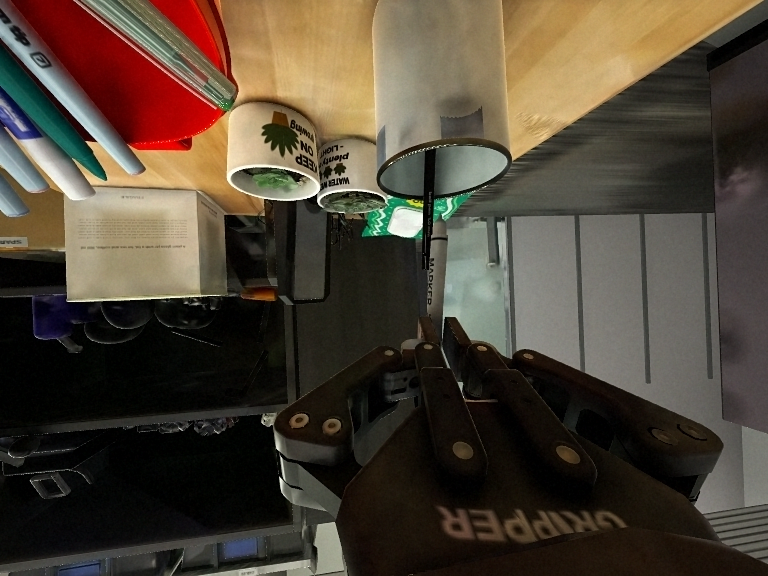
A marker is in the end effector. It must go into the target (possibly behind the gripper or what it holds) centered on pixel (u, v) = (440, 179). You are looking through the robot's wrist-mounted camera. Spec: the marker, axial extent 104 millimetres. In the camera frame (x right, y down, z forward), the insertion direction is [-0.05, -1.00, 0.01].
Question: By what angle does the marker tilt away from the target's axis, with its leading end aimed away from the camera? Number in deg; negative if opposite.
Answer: +2

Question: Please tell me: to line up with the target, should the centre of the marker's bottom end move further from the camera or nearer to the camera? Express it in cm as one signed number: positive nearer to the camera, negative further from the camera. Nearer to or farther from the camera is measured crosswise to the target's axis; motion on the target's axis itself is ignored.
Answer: +1.70

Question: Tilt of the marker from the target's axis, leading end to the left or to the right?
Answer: right

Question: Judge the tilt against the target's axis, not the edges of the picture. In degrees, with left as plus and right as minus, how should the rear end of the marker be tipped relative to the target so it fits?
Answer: -5°

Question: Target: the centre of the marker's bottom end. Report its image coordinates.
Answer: (440, 212)

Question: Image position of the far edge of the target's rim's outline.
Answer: (441, 199)

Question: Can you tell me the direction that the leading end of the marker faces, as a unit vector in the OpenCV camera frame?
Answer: [0.05, -1.00, 0.02]

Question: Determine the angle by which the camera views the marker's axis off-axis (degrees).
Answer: 73

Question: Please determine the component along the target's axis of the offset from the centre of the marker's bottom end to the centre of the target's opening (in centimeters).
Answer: 1.45

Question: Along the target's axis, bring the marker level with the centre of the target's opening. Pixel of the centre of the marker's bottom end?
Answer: (439, 189)
